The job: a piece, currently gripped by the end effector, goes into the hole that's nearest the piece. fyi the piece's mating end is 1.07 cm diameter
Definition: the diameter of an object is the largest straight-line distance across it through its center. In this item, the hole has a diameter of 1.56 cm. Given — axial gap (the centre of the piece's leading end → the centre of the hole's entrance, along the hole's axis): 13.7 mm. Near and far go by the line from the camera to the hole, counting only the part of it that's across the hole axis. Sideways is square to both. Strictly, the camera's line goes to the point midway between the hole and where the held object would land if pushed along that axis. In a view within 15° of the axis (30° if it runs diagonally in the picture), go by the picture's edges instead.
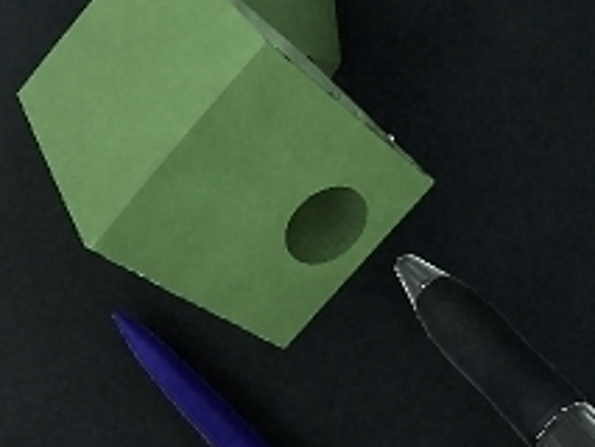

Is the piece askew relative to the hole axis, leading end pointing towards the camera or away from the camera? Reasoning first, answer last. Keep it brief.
If it were straight, the piece would be seen about 49° from end-on
It's seen about 54° from end-on
Its tail end leans 54 - 49 = 5° away from the camera, so its leading end points towards the camera
Final answer: towards
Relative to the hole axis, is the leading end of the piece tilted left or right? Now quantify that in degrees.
1° left
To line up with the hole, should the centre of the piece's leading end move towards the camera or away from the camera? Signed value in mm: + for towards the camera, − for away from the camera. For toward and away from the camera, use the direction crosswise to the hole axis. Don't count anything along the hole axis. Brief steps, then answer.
Leading end at (403, 261), hole at (327, 226)
Gap along the axis ≈ 13.7 mm
Pushed straight in, it lands at (363, 217)
Its miss has a component of 17.1 px away from the camera
Scale that way ≈ 4.13 px/mm
Offset = 17.1 / 4.13 = 4.1 mm
Final answer: 4.1
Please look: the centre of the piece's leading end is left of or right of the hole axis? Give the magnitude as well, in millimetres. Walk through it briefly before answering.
Leading end at (403, 261), hole at (327, 226)
Gap along the axis ≈ 13.7 mm
Pushed straight in, it lands at (363, 217)
Its miss has a component of 33.8 px right
Scale that way ≈ 5.85 px/mm
Offset = 33.8 / 5.85 = 5.8 mm
Final answer: 5.8 mm right
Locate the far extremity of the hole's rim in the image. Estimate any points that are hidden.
(348, 250)
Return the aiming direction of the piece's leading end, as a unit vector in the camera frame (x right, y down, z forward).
[-0.60, -0.59, 0.55]
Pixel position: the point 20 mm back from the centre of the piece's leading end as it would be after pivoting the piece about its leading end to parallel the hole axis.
(470, 336)
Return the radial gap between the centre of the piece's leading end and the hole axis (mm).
7.1
